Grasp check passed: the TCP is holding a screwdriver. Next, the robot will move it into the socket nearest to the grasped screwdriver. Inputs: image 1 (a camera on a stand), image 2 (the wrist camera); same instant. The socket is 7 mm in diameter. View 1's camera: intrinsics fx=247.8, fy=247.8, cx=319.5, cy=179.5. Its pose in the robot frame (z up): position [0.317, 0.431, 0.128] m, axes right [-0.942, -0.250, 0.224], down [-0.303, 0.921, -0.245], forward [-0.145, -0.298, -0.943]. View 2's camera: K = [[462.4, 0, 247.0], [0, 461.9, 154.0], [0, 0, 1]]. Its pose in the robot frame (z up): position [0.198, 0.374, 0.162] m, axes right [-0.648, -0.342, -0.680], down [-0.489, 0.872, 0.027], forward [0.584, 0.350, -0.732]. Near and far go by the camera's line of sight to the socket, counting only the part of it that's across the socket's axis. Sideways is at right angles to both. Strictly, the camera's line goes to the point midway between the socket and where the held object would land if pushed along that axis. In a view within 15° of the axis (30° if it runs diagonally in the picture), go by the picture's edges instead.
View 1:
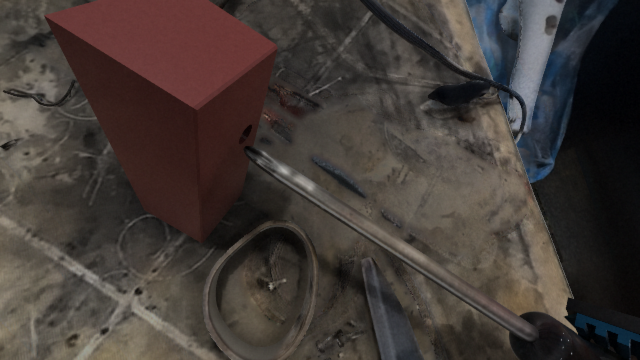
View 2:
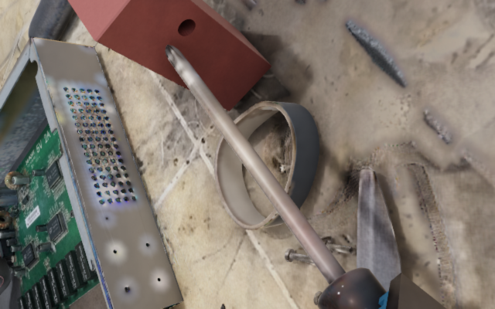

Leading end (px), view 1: (243, 147)
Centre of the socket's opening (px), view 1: (245, 134)
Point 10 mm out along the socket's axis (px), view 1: (273, 151)
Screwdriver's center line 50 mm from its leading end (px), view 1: (394, 246)
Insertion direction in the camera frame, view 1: [-0.85, -0.53, -0.06]
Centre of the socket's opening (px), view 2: (186, 27)
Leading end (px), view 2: (167, 45)
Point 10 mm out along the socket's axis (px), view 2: (200, 43)
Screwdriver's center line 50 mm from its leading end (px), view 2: (240, 146)
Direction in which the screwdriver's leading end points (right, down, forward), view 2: [-0.52, -0.72, 0.47]
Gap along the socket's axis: 0.0042 m
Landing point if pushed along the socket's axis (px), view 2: (161, 38)
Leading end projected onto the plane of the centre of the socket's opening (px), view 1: (230, 139)
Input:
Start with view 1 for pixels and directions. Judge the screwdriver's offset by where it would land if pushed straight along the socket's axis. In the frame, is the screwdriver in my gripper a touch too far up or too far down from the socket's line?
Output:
down
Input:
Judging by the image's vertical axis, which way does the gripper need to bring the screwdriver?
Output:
Up
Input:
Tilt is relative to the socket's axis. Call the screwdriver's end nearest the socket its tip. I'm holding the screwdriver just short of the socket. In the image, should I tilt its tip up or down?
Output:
Down
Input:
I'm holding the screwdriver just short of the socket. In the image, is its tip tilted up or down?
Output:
Up
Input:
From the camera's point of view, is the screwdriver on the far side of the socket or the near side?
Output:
The near side
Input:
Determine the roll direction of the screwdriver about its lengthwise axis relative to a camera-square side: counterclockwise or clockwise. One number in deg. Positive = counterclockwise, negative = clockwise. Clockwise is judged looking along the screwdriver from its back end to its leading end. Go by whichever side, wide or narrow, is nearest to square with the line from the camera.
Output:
-17.0
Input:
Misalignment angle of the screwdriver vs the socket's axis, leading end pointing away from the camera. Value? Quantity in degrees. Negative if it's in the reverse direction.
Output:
+0.9
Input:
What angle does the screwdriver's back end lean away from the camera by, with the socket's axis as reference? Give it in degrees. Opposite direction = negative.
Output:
-0.9
